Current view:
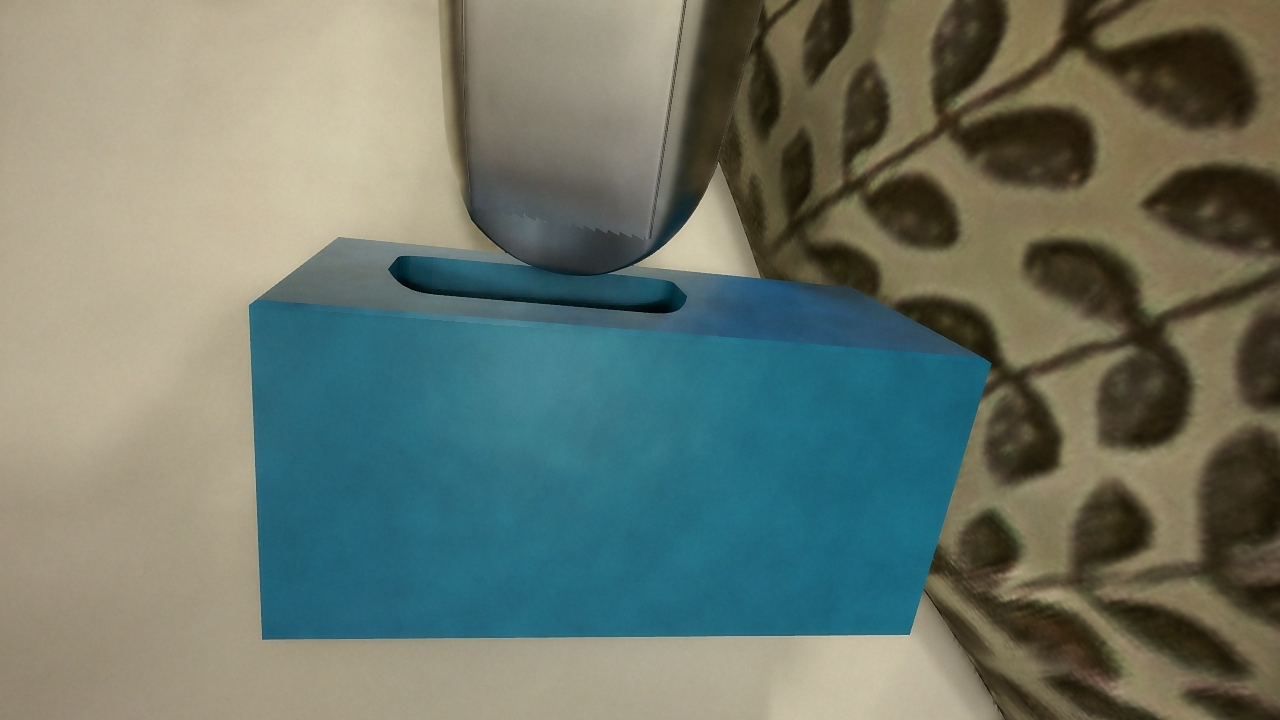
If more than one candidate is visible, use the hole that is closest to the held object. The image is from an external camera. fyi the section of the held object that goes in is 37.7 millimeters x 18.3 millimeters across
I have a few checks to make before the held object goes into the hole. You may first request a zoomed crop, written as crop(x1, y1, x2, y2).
crop(160, 0, 840, 680)
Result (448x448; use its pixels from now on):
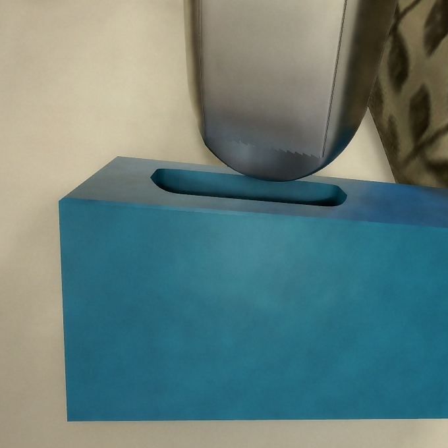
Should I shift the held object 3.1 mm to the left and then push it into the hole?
Not yet. Swing the held object's rear end 6° away from the viewer, pivoting on its leading end. Turn it 20° anticlockwise, as seen from its rear end. Then make that move, and slide it straight in.
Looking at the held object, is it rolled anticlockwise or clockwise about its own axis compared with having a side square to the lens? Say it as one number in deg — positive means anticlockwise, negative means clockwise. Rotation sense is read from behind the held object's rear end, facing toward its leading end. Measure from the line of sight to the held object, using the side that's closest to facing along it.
-14
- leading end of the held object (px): [268, 175]
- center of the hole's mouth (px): [252, 186]
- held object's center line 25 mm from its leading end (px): [281, 48]
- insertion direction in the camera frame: [-0.13, 0.94, 0.31]
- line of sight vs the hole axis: 77°
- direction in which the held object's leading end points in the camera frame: [-0.13, 0.91, 0.40]
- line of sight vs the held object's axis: 73°
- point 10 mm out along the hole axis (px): [257, 139]
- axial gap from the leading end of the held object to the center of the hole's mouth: 3.0 mm
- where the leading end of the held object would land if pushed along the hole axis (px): [267, 189]
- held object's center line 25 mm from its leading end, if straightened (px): [281, 48]
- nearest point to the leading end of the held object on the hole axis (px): [254, 172]
